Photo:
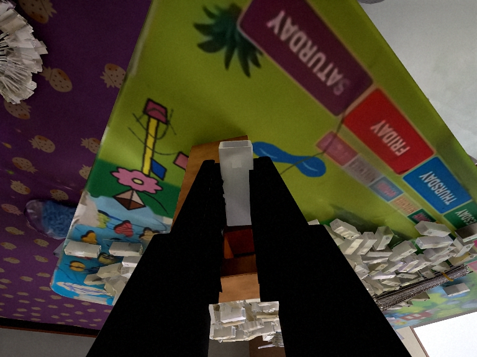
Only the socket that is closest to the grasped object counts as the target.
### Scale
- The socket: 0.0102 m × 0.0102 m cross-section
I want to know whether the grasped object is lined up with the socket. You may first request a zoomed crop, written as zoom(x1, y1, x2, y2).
zoom(150, 110, 310, 270)
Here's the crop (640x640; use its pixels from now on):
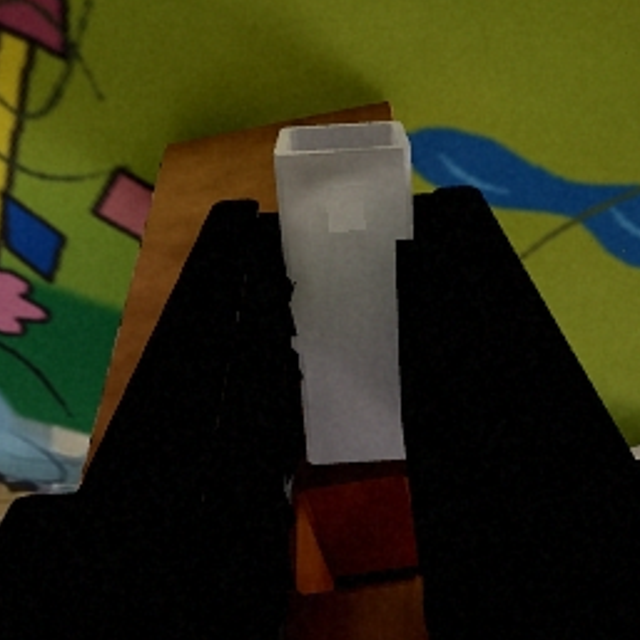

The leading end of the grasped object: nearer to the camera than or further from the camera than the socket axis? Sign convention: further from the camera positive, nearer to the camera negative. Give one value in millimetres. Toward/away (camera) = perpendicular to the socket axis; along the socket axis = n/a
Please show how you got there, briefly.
Leading end at (359, 432), socket at (355, 531)
Gap along the axis ≈ 6.1 mm
Pushed straight in, it lands at (372, 473)
Its miss has a component of 49.2 px further from the camera
Scale that way ≈ 9.47 px/mm
Offset = 49.2 / 9.47 = 5.2 mm
Answer: +5.2

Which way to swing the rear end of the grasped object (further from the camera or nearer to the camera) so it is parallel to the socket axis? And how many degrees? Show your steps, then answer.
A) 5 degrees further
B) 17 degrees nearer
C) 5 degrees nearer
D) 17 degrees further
If it were straight, the grasped object would be seen about 40° from end-on
It's seen about 57° from end-on
Its rear end leans 57 - 40 = 17° further from the camera, so its leading end points nearer to the camera
Answer: B

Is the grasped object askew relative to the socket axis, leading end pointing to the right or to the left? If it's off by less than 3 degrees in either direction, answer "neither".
Left
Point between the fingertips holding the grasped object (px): (351, 281)
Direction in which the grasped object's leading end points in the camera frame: [0.06, 0.93, 0.37]
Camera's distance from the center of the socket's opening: 7.4 cm
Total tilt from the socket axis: 20 degrees
